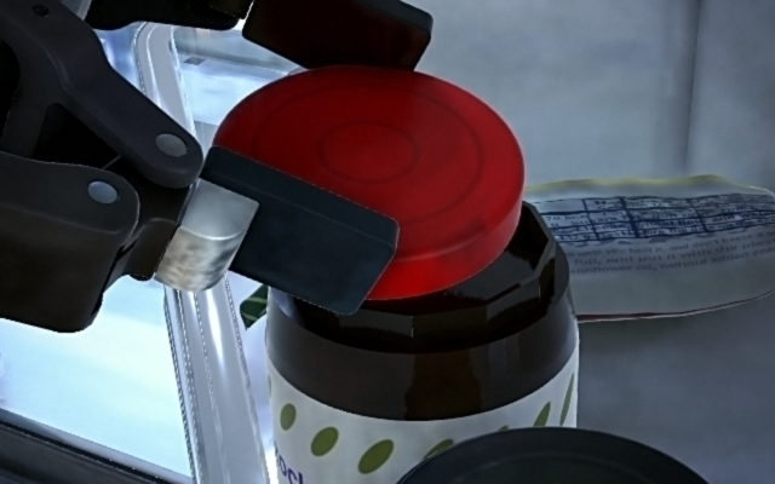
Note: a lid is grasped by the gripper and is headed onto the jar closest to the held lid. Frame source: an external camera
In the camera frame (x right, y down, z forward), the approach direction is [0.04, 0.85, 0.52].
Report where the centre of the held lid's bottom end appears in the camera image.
[365, 193]
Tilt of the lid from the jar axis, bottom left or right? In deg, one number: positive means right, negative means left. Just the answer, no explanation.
-5
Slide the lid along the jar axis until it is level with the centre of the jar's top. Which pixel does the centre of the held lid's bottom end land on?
[368, 241]
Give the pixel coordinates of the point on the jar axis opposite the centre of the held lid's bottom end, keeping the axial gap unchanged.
[416, 191]
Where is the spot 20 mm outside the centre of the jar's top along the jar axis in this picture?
[415, 155]
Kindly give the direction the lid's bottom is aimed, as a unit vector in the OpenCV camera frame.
[-0.06, 0.74, 0.67]
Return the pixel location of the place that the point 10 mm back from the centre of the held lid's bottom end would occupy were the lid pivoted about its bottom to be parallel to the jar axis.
[363, 149]
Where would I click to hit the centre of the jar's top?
[418, 239]
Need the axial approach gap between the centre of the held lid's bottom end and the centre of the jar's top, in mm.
12 mm
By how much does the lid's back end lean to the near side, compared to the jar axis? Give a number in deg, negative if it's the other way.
11
